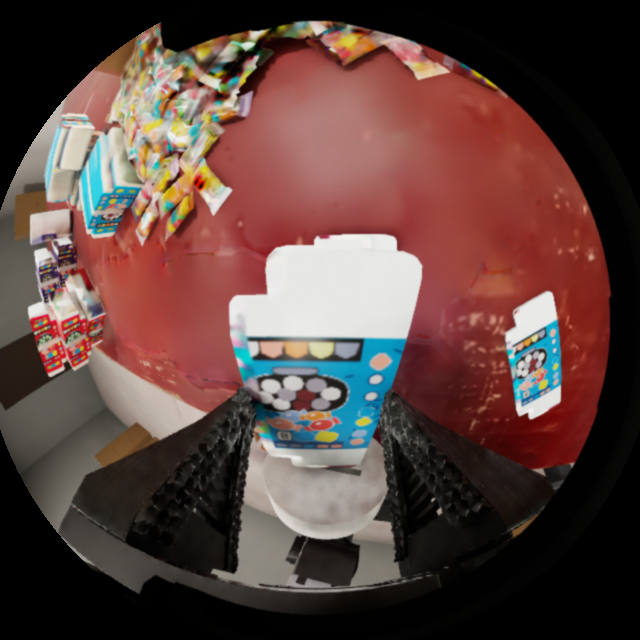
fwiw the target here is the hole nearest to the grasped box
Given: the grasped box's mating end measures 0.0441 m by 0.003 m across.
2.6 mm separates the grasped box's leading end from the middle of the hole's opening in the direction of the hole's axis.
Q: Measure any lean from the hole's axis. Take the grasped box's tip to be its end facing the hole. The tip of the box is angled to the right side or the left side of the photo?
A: It is angled to the left side.
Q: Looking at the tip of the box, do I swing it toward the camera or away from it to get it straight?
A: Toward
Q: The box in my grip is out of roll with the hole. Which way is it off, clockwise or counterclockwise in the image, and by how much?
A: Counterclockwise, by 18°.
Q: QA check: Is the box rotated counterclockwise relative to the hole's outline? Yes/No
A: Yes
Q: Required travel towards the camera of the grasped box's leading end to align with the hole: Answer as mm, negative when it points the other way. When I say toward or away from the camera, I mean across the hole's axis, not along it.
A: -0.7
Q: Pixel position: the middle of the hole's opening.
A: (327, 466)
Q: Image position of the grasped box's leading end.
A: (326, 465)
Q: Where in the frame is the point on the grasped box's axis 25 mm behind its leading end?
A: (328, 449)
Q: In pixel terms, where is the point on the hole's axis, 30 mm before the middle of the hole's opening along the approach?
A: (327, 439)
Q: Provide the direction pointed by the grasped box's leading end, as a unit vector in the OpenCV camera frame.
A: [-0.03, 0.85, 0.53]
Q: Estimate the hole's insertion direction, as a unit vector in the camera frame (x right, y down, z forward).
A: [0.02, 0.94, 0.34]
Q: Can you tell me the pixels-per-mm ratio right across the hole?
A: 1.5
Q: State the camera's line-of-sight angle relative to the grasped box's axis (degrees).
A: 22
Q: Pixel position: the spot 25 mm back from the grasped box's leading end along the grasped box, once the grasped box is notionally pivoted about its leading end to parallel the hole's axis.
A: (326, 442)
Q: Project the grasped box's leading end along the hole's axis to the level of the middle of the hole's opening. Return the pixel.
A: (326, 467)
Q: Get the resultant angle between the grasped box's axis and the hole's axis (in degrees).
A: 12
